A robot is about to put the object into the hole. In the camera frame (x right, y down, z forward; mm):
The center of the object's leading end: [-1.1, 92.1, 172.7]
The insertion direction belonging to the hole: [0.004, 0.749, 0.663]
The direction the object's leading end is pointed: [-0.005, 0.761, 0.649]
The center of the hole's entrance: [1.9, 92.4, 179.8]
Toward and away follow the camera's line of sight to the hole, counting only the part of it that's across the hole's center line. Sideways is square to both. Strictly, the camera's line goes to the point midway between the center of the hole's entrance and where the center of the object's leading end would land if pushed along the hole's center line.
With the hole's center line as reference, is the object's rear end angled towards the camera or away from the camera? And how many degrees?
1° away

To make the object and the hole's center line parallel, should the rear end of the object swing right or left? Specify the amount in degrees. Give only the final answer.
1° left

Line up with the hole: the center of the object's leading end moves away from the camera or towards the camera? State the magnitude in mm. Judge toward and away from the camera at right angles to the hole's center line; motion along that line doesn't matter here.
5 mm away

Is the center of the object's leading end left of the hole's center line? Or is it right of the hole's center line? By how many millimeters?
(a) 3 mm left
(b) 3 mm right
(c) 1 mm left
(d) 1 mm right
a
